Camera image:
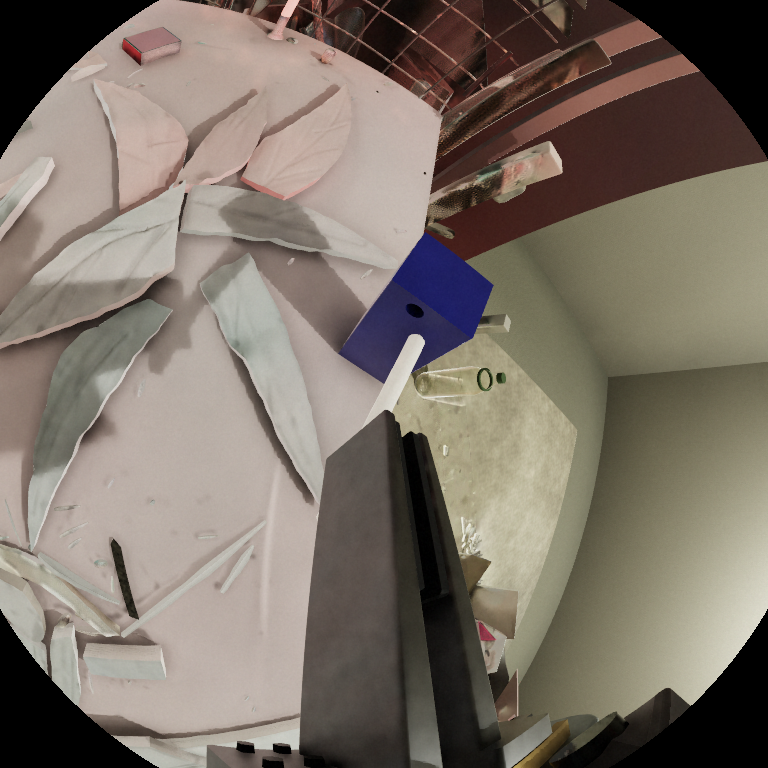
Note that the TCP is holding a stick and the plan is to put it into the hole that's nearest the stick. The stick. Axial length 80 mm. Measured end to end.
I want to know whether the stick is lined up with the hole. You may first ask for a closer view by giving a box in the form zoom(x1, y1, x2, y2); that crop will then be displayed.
zoom(350, 280, 490, 420)
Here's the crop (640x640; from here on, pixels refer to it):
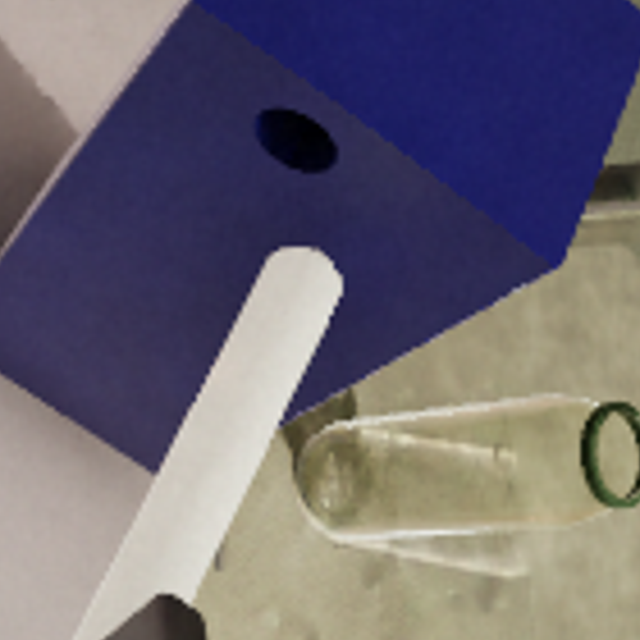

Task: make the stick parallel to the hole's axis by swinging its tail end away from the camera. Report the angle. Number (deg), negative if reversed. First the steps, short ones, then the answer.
Leading end at [312, 260]
30 mm back along its center line: [165, 555]
If it were straight, that would be at [159, 545]
The difference has a component of 6.6 px farther from the camera
At about 4.12 px/mm, that's 6.6 / 4.12 = 1.6 mm
Its tail end leans asin(1.6 / 30) = 3° that way, so its leading end points closer to the camera
=> -3

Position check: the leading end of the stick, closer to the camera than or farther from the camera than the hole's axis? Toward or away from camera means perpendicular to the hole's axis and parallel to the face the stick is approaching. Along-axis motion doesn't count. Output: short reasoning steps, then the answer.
Leading end at [312, 260], hole at [295, 140]
Gap along the axis ≈ 4.3 mm
Pushed straight in, it lands at [331, 225]
Its miss has a component of 56.3 px farther from the camera
Scale that way ≈ 6.57 px/mm
Offset = 56.3 / 6.57 = 8.6 mm
=> Farther

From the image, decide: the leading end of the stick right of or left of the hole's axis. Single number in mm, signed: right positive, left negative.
6.3

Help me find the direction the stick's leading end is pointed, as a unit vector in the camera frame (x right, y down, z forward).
[0.43, -0.84, 0.32]

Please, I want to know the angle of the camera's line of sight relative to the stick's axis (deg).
61 degrees

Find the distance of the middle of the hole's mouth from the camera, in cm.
11.9 cm

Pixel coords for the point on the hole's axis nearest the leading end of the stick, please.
[274, 176]
